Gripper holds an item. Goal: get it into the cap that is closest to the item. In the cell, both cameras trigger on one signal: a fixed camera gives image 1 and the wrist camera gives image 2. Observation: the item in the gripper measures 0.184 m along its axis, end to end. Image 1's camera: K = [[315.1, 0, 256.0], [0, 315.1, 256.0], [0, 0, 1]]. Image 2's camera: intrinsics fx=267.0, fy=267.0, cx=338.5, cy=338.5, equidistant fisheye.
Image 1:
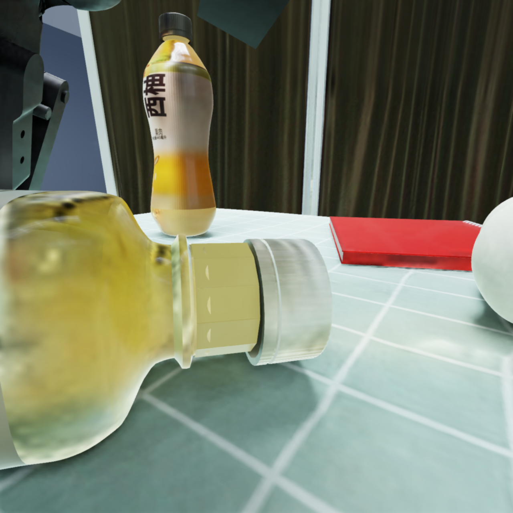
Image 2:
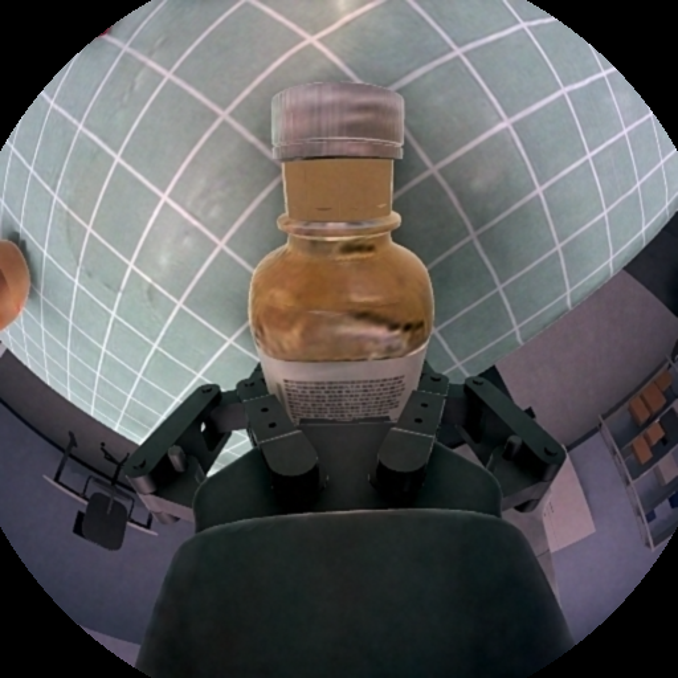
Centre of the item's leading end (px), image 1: (245, 295)
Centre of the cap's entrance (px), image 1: (248, 300)
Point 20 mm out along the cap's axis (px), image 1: (187, 304)
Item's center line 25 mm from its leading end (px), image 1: (167, 300)
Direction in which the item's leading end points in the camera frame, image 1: [0.96, -0.03, 0.26]
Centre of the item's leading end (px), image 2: (337, 158)
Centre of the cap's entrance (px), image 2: (337, 155)
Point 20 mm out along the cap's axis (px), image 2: (337, 212)
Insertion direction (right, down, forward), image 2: [0.00, -0.78, -0.63]
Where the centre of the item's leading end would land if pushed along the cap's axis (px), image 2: (337, 155)
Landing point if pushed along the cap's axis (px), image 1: (248, 295)
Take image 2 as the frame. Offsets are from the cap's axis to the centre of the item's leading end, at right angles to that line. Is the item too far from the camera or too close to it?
Too close to the camera, by 1.9 mm.
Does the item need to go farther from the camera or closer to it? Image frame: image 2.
Farther from the camera, by 1.9 mm.
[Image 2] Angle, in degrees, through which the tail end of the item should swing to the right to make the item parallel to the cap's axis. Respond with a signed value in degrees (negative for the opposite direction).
-1
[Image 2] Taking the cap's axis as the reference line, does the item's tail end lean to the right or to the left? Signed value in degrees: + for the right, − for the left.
+1
